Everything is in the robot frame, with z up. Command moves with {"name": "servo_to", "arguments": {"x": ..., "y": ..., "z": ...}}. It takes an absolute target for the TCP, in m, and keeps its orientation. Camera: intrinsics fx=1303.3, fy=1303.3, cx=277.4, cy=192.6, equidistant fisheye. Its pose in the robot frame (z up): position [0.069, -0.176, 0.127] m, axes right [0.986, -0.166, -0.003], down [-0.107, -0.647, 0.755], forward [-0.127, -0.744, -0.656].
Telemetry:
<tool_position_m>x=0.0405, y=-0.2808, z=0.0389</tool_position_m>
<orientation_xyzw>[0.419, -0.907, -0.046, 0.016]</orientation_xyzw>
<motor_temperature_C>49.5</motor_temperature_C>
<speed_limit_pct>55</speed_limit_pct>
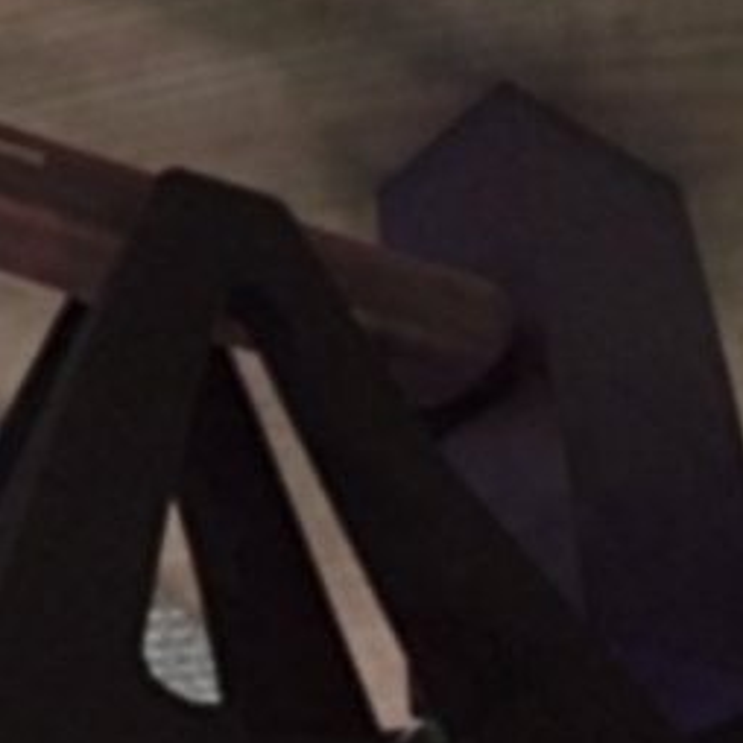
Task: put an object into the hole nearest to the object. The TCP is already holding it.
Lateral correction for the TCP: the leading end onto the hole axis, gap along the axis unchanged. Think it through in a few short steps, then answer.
Now at x=0.0405, y=-0.2808, z=0.0389
Move by x=-0.0037, y=-0.0037, z=0.0008
x: 0.0405 - 0.0037 = 0.0368
y: -0.2808 - 0.0037 = -0.2845
z: 0.0389 + 0.0008 = 0.0397
So: {"name": "servo_to", "arguments": {"x": 0.0368, "y": -0.2845, "z": 0.0397}}
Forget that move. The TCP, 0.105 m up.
{"name": "servo_to", "arguments": {"x": 0.0405, "y": -0.2808, "z": 0.1439}}
